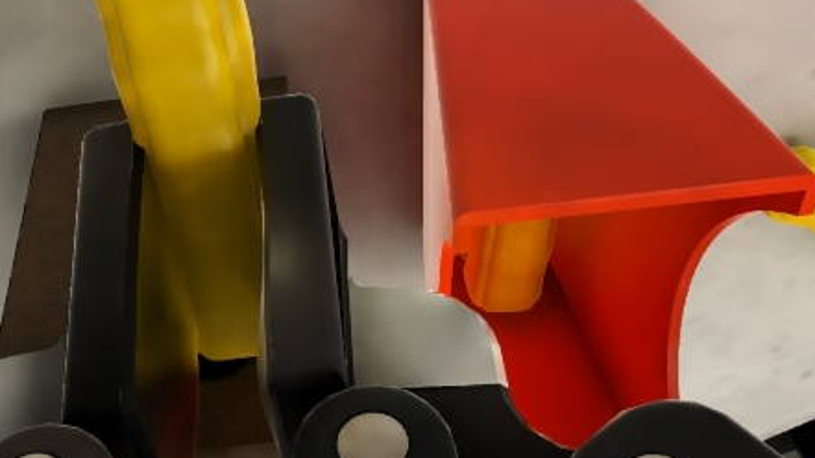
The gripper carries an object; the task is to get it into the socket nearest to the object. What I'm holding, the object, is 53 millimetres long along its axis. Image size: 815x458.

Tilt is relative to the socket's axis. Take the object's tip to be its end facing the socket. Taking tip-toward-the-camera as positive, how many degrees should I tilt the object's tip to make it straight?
-5 degrees
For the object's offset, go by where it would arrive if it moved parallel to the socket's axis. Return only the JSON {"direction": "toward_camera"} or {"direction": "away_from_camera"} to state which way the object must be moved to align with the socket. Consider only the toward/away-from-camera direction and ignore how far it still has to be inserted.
{"direction": "away_from_camera"}
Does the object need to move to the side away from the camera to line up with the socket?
Yes
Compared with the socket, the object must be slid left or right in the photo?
Left
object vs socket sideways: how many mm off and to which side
5.5 mm, right
